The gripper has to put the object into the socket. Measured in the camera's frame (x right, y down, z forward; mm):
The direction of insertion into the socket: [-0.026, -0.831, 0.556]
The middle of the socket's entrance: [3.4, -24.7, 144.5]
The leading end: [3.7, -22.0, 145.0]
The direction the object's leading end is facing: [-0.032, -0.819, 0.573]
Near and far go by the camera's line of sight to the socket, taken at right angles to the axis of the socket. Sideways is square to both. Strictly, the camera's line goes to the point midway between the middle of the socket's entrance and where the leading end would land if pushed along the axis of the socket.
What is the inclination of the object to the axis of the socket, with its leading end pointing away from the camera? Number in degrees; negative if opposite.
1
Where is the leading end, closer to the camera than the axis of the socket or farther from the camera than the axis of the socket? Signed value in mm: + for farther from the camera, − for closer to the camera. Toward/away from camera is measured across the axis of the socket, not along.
2
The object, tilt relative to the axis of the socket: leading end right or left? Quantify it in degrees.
0°
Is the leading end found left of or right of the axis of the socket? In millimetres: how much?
0 mm
